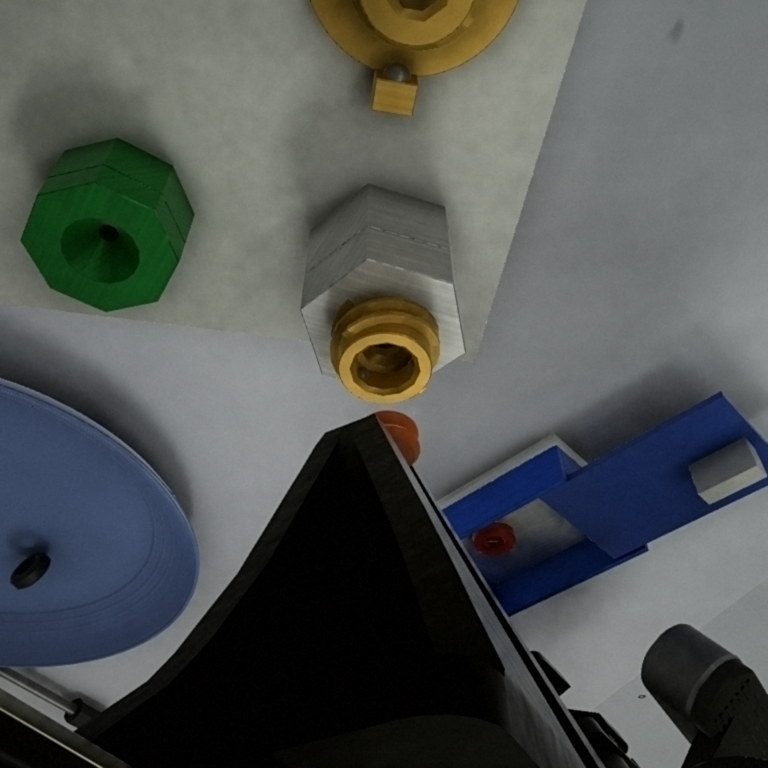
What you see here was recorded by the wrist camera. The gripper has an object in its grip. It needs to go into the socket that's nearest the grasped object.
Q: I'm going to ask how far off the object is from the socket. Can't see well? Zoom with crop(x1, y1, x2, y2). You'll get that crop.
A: crop(270, 290, 470, 490)
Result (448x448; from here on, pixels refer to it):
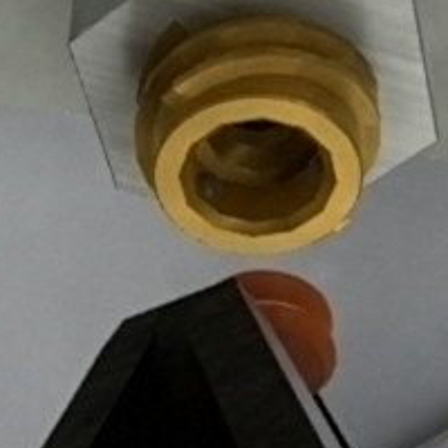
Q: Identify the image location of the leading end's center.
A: (259, 313)
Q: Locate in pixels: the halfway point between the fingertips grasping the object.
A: (242, 353)
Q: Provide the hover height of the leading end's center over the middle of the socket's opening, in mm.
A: 22.8 mm
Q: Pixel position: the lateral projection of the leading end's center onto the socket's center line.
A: (259, 354)
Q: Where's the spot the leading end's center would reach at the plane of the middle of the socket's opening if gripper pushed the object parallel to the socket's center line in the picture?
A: (258, 137)
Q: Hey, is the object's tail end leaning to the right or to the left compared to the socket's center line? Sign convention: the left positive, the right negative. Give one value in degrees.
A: -2.7
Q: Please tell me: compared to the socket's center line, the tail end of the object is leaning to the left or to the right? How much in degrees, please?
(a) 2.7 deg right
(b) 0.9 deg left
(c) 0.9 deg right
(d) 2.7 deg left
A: a
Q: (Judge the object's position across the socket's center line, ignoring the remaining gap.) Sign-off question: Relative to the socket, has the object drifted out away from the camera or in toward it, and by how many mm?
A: In toward the camera, 5.0 mm
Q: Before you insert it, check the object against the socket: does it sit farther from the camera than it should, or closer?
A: Closer
